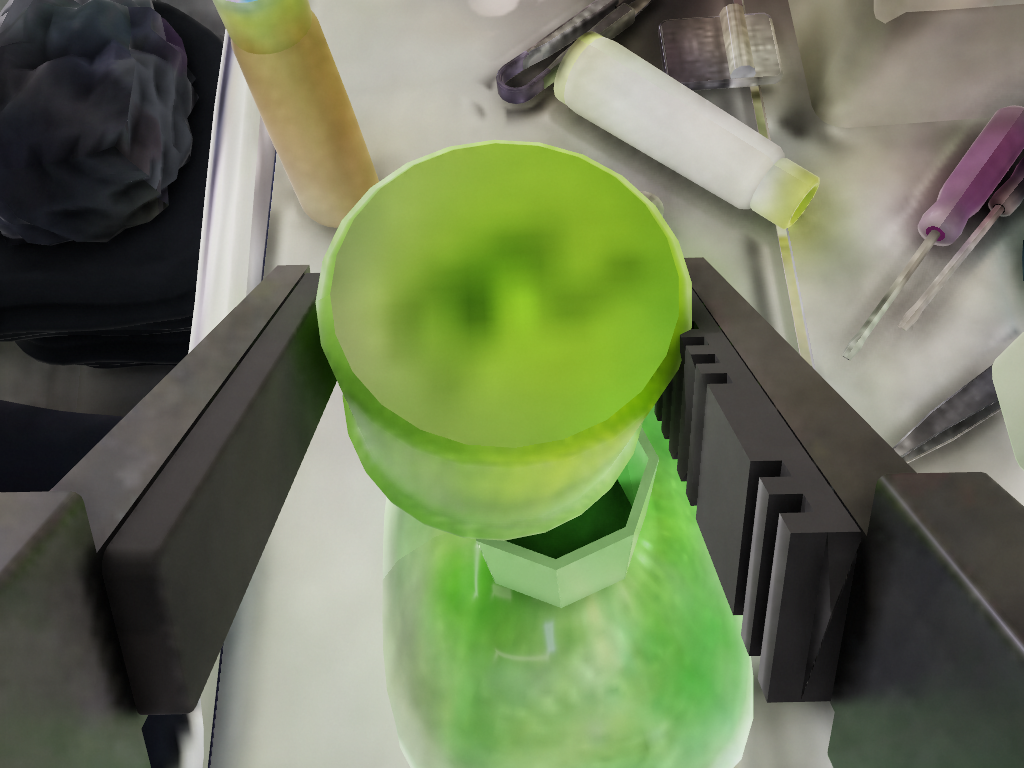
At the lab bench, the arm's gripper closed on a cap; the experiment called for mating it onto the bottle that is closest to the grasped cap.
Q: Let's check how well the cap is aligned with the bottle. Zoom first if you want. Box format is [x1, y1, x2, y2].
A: [230, 190, 730, 690]
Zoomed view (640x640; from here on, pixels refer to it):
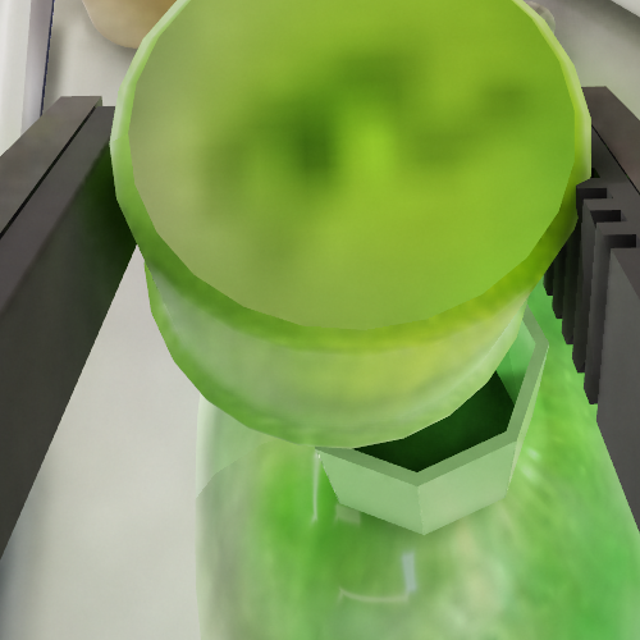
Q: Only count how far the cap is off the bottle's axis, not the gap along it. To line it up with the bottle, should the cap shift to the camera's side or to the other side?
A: the camera's side
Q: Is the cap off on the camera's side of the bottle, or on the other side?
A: the other side
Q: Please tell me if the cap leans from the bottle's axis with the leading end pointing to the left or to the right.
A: left
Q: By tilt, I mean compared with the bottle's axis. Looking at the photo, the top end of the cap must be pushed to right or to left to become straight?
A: left
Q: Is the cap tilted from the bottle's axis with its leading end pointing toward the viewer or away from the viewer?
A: away
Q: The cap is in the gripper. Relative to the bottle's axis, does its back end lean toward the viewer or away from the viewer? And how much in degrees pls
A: toward, 4°
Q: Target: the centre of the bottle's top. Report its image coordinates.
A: (411, 348)
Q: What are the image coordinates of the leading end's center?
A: (338, 262)
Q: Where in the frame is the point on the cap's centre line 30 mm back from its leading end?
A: (328, 118)
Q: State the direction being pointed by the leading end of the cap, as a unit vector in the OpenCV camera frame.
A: [0.00, 0.36, 0.93]
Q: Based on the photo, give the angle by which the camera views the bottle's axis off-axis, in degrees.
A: 19°
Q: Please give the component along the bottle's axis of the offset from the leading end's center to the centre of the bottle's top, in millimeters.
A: 20 mm
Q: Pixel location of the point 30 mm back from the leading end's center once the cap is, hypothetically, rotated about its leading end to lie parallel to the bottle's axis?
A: (301, 96)
